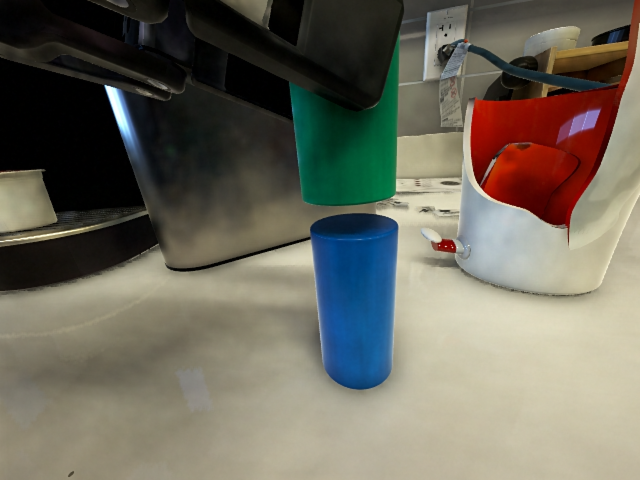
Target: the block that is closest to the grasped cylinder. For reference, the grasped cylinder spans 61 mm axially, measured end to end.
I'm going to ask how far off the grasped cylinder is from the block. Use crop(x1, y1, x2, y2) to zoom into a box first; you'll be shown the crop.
crop(250, 120, 460, 330)
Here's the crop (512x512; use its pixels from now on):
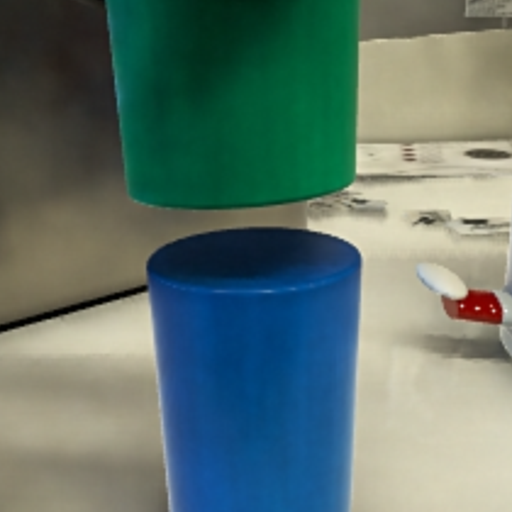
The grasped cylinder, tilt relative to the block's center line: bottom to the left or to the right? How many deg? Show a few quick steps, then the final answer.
Bottom at [238, 186]
20 mm back along its center line: [231, 21]
If it were straight, that would be at [233, 21]
The difference has a component of 1.9 px to the left
At about 8.34 px/mm, that's 1.9 / 8.34 = 0.2 mm
Its top leans asin(0.2 / 20) = 1° that way, so its bottom points to the right
Final answer: 1° right
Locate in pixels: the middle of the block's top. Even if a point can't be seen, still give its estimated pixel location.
[251, 252]
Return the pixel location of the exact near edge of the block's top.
[253, 290]
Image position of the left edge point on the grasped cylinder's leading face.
[129, 193]
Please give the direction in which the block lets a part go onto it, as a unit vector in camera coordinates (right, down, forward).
[0.08, 0.93, 0.35]
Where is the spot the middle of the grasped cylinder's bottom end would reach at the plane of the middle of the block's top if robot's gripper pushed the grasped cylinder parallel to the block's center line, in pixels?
[241, 255]
